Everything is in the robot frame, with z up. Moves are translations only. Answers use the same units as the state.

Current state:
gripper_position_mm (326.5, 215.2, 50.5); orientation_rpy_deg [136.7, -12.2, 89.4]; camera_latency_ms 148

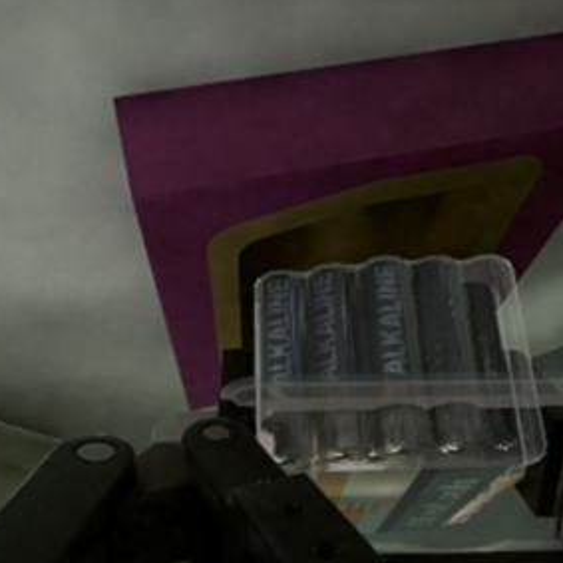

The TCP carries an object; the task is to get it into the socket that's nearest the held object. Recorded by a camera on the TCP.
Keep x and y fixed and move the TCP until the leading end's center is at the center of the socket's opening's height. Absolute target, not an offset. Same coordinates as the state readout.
(326.5, 215.2, 38.1)
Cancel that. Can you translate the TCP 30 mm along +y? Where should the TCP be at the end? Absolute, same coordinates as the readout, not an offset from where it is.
(326.5, 245.2, 50.5)
